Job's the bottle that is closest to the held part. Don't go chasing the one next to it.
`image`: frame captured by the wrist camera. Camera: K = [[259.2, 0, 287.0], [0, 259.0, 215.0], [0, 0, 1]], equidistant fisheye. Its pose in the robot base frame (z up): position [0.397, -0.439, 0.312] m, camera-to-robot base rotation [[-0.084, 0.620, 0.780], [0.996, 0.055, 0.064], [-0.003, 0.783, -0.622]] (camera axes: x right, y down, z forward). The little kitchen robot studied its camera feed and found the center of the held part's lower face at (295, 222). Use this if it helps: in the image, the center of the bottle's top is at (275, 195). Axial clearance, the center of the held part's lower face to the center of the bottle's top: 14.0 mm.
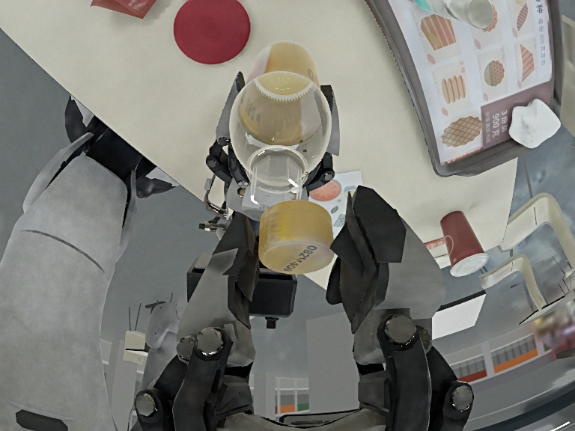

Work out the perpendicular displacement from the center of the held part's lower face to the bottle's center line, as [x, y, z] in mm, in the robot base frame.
[-0.5, -8.7, 0.0]
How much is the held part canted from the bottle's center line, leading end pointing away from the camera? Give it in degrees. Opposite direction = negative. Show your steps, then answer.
If it were straight, the held part would be seen about 53° from end-on
It's seen about 54° from end-on
Its back end leans 54 - 53 = 1° away from the camera, so its leading end points toward the camera
Answer: -1
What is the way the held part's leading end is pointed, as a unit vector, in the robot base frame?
[-0.02, 0.00, -1.00]
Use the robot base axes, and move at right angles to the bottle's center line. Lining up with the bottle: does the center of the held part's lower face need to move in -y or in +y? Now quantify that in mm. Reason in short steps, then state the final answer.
Move right ≈ -8.6 mm, along [-0.07, 1.00, 0.00]
Move away from the camera ≈ -1.1 mm, along [1.00, 0.07, 0.00]
y: -8.6 × 1.0 + -1.1 × 0.07 = -8.7 mm
Answer: -y, 8.7 mm
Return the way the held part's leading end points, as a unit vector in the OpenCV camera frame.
[0.00, -0.79, 0.61]
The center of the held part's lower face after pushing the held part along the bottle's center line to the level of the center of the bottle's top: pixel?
(295, 197)
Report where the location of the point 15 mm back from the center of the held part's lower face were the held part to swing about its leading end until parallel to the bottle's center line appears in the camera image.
(296, 254)
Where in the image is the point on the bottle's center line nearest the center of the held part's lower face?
(274, 220)
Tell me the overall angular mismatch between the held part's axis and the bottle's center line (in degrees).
1°
